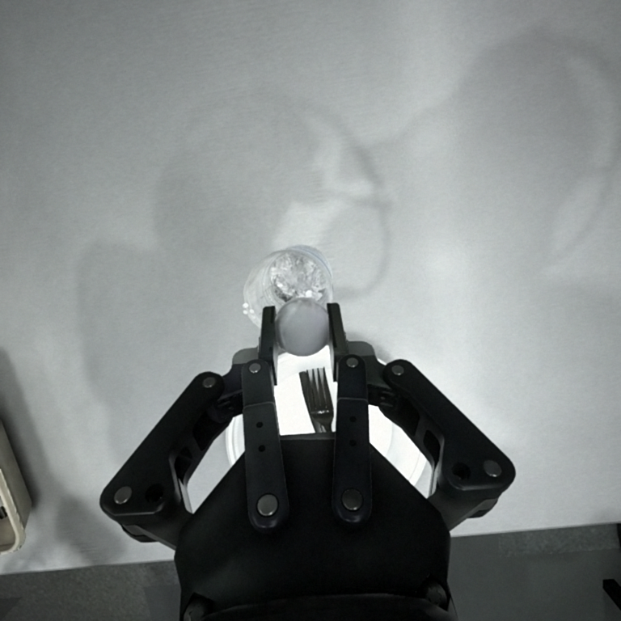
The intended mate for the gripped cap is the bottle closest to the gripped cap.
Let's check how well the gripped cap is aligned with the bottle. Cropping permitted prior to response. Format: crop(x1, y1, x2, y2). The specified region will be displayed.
crop(220, 250, 350, 380)
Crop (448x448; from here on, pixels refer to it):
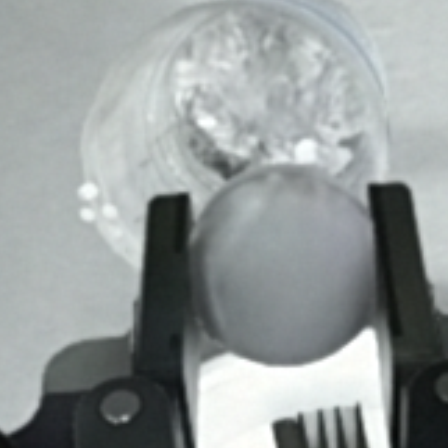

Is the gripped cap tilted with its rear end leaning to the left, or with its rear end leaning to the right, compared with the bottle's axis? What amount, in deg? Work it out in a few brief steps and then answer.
Leading end at [284, 255]
10 mm back along its center line: [284, 270]
If it were straight, that would be at [280, 271]
The difference has a component of 4.3 px to the right
At about 6.78 px/mm, that's 4.3 / 6.78 = 0.6 mm
Its rear end leans asin(0.6 / 10) = 3° that way, so its leading end points to the left
Answer: right, 3°

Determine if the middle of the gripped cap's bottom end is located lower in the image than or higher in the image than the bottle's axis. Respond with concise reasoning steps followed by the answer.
Leading end at [284, 255], bottle at [203, 202]
Gap along the axis ≈ 7.4 mm
Pushed straight on, it lands at [287, 245]
Its miss has a component of 41.8 px toward the bottom of the picture
Scale that way ≈ 6.09 px/mm
Offset = 41.8 / 6.09 = 6.9 mm
Answer: lower

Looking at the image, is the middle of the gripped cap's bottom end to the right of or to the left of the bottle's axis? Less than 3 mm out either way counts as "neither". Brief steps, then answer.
Leading end at [284, 255], bottle at [203, 202]
Gap along the axis ≈ 7.4 mm
Pushed straight on, it lands at [287, 245]
Its miss has a component of 83.1 px to the right
Scale that way ≈ 6.2 px/mm
Offset = 83.1 / 6.2 = 13.4 mm
Answer: right

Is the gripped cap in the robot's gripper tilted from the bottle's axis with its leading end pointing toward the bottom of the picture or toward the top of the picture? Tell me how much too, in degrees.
down, 1°
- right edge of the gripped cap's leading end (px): [379, 255]
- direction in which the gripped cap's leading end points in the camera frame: [-0.02, -0.18, 0.98]
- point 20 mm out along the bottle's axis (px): [186, 228]
